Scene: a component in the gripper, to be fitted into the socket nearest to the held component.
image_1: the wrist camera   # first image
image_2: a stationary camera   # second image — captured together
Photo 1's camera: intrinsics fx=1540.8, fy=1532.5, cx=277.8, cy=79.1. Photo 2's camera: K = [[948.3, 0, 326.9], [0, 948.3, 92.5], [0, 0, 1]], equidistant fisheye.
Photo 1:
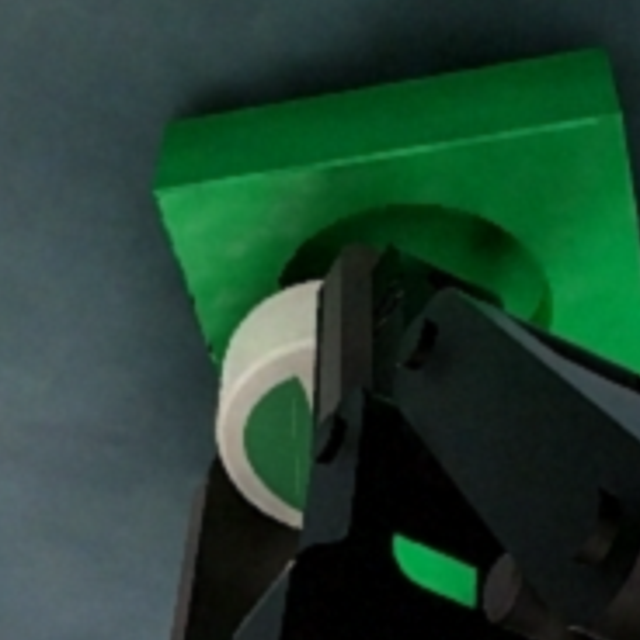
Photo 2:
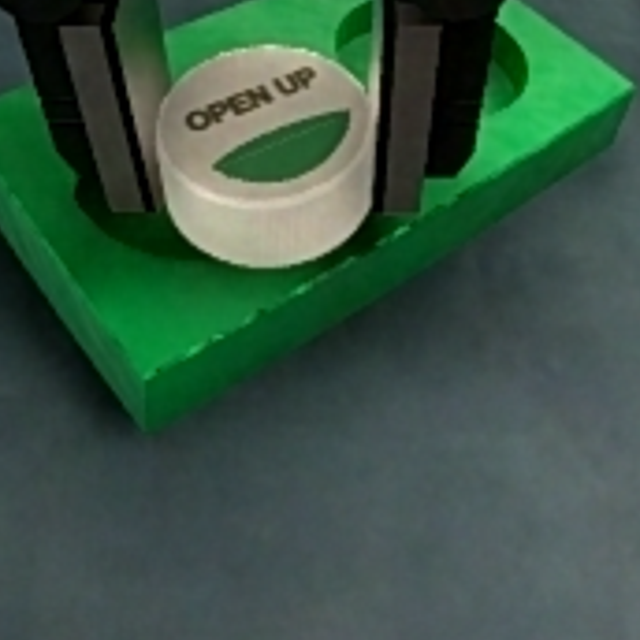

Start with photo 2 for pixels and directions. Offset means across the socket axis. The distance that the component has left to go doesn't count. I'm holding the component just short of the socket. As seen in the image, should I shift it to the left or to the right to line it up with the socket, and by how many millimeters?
To the left, 13 mm
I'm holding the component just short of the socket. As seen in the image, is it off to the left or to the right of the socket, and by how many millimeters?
To the right, 13 mm
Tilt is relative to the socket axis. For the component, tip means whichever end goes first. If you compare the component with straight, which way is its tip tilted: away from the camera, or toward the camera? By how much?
Away from the camera, 4 degrees
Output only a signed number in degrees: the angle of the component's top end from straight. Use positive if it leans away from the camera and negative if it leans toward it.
-4
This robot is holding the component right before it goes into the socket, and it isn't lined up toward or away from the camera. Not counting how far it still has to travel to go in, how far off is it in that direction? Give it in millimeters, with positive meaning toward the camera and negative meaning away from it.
+4 mm
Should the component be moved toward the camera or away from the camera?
away from the camera
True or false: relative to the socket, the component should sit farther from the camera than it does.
True
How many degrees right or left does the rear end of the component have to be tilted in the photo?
8° right.
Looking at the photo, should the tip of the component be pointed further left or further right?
It should be pointed further left.
